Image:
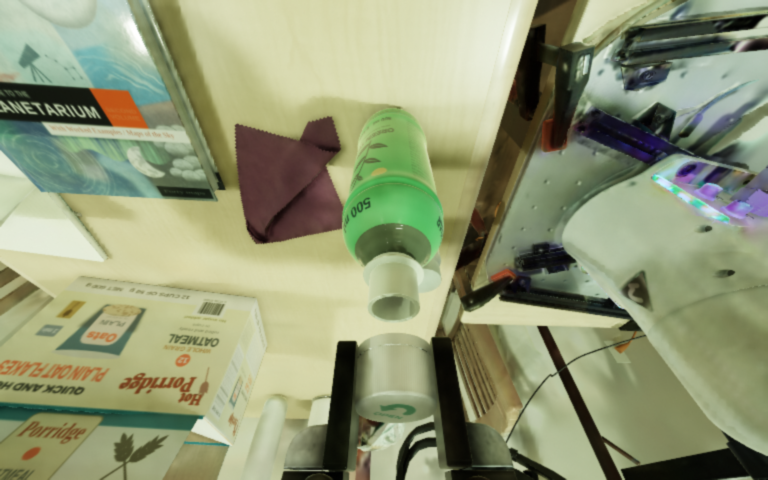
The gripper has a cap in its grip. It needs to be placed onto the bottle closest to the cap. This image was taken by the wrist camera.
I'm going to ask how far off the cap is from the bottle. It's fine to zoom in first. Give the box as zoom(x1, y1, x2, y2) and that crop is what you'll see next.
zoom(300, 250, 480, 430)
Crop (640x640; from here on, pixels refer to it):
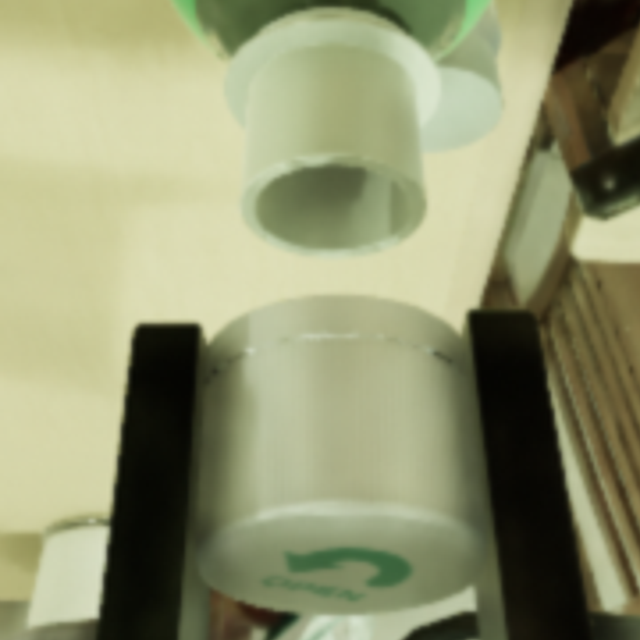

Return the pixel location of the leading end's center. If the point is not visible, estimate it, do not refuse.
(336, 365)

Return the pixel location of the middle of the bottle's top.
(332, 211)

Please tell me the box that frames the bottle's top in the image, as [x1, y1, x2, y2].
[239, 155, 427, 259]

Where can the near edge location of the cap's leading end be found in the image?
(335, 292)

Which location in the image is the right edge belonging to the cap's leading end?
(469, 363)

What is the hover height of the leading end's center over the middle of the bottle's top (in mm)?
21.7 mm

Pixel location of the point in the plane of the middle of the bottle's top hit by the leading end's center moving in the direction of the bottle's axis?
(334, 201)

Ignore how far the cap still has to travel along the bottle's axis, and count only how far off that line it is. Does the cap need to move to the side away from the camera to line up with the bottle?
Yes

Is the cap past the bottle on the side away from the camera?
No

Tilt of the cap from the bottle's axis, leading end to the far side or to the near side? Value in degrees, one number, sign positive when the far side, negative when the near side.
+3

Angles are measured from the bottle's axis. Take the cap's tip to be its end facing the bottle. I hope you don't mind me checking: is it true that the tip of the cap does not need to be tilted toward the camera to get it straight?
No
